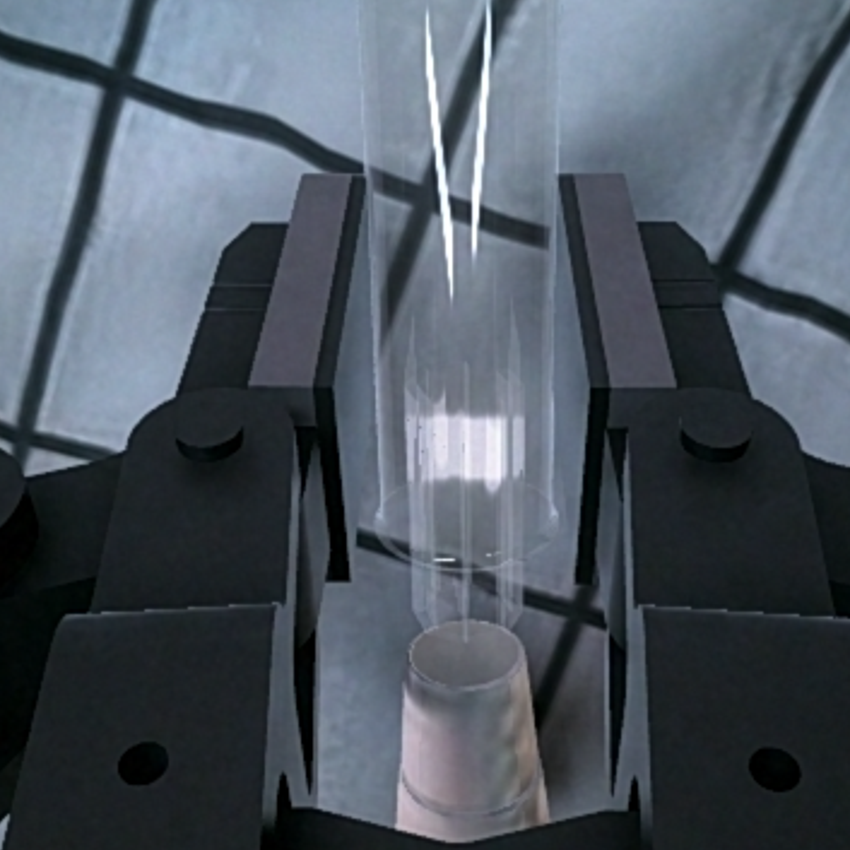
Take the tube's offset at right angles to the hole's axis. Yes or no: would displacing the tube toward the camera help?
No
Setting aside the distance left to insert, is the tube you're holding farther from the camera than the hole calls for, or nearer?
Nearer
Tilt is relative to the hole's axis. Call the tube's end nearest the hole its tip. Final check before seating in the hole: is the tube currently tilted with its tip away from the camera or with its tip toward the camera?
It is tilted with its tip 2° away from the camera.
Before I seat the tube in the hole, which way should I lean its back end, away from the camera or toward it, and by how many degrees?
Away from the camera, by 2 degrees.
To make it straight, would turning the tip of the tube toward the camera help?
Yes
